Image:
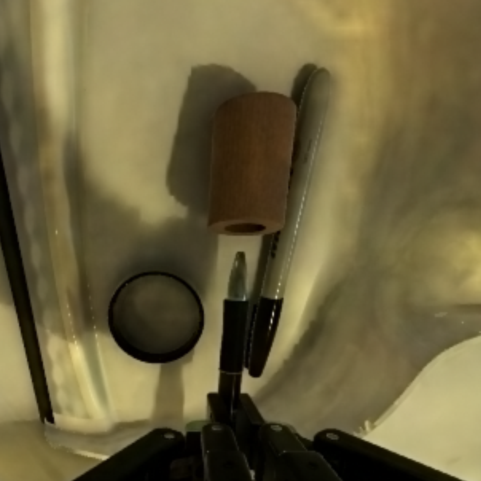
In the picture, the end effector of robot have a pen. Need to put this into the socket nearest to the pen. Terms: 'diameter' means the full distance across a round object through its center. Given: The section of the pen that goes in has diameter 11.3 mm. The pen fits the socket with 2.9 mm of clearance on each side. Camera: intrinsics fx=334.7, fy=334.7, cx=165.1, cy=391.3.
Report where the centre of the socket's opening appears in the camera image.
(244, 228)

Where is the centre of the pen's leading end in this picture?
(240, 251)

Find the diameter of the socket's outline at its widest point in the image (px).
42 px

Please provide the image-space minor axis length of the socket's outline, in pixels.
9 px

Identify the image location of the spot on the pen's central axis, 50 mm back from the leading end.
(231, 367)

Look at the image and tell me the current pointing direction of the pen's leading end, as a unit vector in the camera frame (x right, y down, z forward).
[0.00, -0.93, -0.37]

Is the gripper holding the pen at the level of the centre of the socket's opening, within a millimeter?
No

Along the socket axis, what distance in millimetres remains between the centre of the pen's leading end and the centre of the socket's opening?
9.2 mm

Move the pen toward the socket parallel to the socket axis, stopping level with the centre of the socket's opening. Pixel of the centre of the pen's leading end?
(242, 227)

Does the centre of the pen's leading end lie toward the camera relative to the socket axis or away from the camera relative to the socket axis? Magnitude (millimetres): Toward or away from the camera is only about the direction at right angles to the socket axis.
Hard to tell from this view: probably between 5.0 mm toward and 8.0 mm away. I'd look again from closer, or from another side.

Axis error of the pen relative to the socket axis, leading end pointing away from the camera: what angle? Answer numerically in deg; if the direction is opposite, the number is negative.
-8

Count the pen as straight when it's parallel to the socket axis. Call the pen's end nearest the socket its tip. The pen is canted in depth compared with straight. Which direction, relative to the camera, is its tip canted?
Toward the camera

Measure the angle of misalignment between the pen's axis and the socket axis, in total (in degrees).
8 deg
